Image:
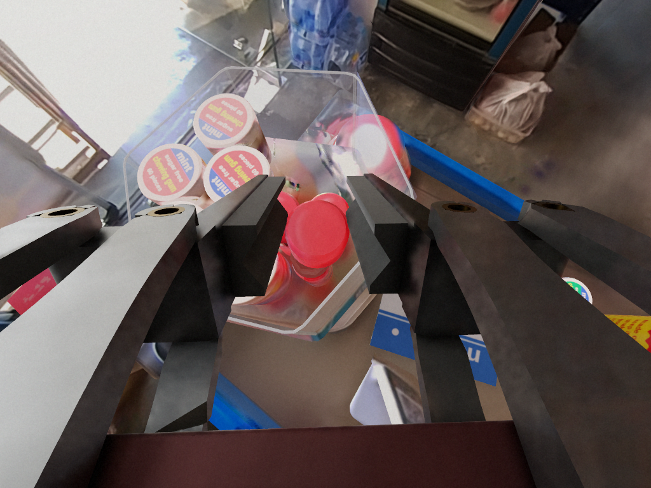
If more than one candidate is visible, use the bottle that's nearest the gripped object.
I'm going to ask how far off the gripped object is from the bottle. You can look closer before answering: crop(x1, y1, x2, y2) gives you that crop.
crop(270, 200, 390, 320)
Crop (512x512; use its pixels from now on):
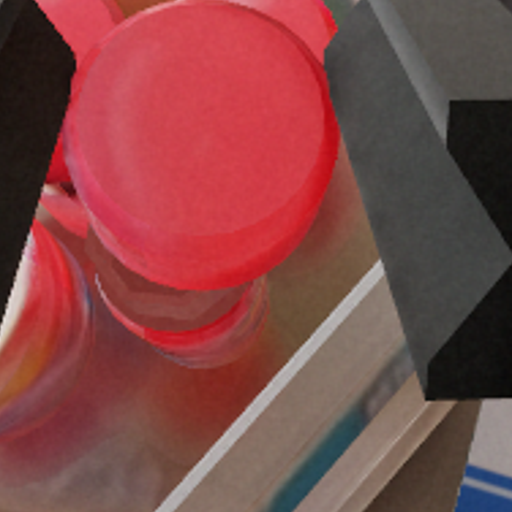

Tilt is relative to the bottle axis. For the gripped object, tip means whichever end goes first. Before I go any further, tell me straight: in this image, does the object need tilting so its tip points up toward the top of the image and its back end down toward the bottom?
Yes

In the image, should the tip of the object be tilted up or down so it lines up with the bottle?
up

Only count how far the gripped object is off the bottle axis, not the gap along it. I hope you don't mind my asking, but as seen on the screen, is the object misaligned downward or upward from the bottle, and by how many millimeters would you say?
Upward, 0.7 mm

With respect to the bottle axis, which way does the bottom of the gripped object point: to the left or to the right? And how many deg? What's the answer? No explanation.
left, 4 degrees
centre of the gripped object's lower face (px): (201, 170)
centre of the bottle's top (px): (163, 229)
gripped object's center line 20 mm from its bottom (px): (200, 114)
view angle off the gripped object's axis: 17 degrees
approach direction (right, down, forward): [0.04, 0.23, 0.97]
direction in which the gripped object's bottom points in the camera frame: [-0.03, 0.27, 0.96]
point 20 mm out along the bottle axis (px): (146, 199)

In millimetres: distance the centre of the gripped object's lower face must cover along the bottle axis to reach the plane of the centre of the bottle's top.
Hard to tell when looking along the axis: roughly 24 to 42 mm. A side view would help.
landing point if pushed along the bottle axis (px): (217, 223)
